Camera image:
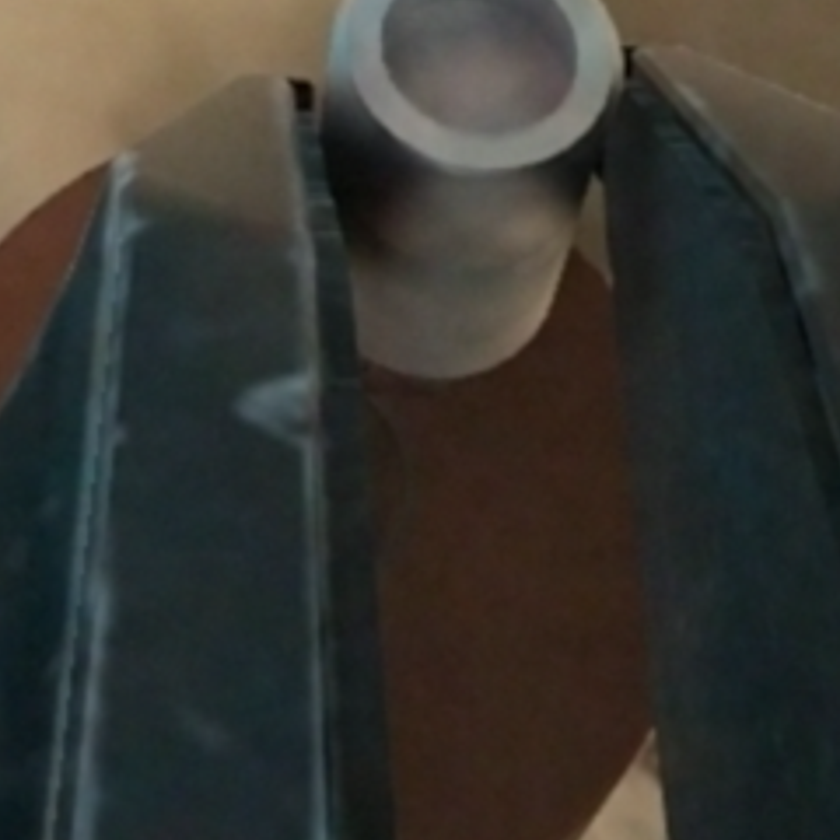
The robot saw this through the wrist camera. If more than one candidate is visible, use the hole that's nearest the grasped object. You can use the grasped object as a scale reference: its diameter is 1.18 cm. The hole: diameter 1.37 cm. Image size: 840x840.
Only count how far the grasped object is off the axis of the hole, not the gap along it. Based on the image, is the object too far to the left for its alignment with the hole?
No

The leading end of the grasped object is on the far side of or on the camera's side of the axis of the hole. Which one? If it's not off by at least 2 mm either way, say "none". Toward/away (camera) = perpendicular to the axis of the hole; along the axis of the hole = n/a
camera's side

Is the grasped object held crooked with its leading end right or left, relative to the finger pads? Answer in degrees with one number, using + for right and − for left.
-0.7
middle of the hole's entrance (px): (298,477)
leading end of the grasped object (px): (396,390)
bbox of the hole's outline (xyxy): [188, 369, 407, 591]
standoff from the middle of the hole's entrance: 27 mm
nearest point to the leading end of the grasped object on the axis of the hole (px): (332,297)
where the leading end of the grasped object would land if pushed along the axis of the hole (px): (352,560)
